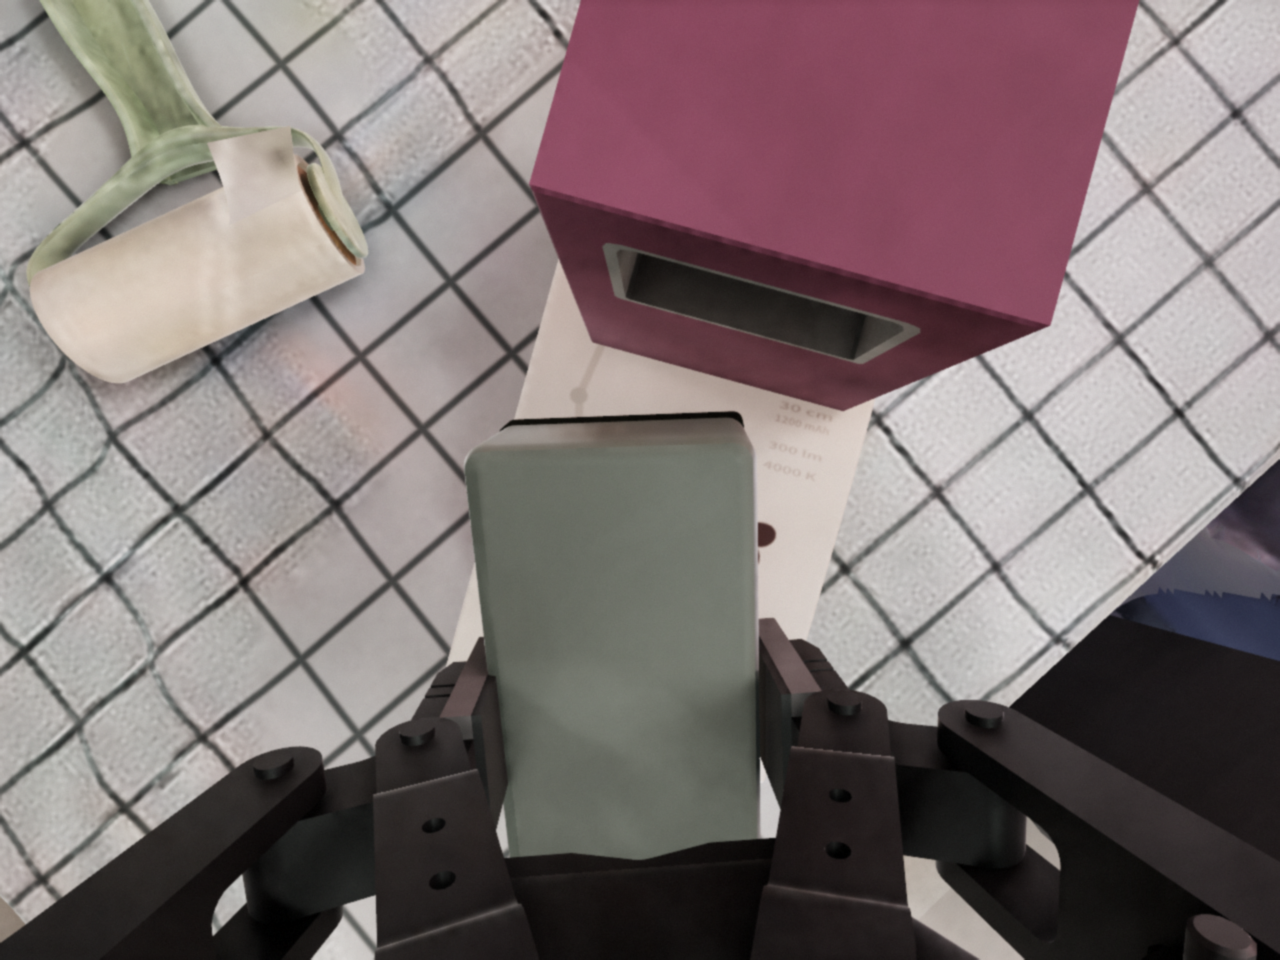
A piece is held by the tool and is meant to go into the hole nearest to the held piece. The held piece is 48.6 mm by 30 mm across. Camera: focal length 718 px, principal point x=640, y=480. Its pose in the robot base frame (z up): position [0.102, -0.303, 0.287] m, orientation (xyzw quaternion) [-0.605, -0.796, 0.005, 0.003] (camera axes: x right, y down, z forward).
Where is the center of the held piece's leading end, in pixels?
x=614, y=425

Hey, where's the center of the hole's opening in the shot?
x=749, y=310

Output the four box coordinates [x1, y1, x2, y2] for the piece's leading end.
[461, 407, 752, 448]

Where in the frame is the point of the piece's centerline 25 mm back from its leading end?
x=622, y=556

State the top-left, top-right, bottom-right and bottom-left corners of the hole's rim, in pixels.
x=615, y=246, x=909, y=326, x=855, y=361, x=623, y=297

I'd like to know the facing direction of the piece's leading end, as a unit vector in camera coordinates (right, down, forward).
[-0.05, -0.97, -0.26]

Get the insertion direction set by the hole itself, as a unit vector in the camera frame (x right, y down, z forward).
[0.27, -0.96, 0.01]

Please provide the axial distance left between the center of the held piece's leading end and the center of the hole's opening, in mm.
27

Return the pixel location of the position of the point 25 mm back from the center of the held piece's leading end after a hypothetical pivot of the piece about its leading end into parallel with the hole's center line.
x=577, y=559

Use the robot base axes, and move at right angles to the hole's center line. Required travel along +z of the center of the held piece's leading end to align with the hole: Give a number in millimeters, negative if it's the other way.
-3

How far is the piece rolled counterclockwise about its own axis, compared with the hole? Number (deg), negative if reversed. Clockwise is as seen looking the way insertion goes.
2

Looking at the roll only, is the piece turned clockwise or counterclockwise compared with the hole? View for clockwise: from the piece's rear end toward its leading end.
counterclockwise

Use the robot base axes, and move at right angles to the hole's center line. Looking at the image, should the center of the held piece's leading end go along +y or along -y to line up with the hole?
+y

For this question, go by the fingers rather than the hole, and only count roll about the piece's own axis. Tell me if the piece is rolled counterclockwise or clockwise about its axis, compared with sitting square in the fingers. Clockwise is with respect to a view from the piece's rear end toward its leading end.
counterclockwise

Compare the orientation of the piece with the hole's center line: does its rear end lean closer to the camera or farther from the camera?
farther

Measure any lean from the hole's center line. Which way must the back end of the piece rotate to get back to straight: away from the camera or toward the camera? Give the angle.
Toward the camera, 17°

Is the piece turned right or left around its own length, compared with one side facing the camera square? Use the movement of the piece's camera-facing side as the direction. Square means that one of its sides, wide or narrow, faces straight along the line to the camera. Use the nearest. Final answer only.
left

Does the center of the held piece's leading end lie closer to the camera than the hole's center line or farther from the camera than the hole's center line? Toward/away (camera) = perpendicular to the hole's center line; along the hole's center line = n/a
closer

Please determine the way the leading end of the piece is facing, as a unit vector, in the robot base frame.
[-0.91, -0.31, 0.27]

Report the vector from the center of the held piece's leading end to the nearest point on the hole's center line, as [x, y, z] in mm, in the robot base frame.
[0.0, 18.0, -3.2]

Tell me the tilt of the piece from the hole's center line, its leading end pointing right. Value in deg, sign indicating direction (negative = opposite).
-18
